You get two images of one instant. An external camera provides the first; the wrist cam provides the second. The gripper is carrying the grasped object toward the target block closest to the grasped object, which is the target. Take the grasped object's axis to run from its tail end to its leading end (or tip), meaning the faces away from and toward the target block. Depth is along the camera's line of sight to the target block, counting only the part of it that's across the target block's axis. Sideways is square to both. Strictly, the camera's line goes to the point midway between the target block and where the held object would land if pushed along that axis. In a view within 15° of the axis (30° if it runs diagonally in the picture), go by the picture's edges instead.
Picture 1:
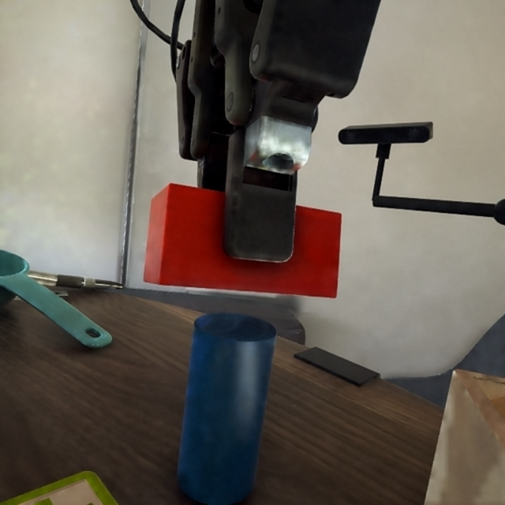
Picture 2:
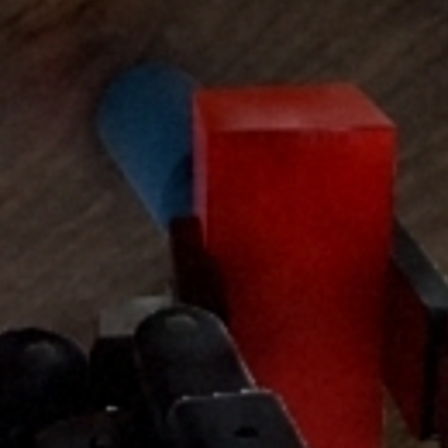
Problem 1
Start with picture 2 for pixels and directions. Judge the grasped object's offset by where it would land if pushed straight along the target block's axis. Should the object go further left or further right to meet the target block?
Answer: left

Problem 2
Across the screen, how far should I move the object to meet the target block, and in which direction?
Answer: 1 mm to the left

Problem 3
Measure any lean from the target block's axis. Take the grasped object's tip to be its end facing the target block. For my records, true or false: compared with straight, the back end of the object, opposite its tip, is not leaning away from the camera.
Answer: True

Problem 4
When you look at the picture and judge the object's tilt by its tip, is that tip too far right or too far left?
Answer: The tip is too far right.

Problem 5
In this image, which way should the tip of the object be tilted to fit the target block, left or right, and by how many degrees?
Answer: Left, 8 degrees

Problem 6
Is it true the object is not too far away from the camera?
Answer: No

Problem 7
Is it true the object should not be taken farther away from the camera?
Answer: Yes
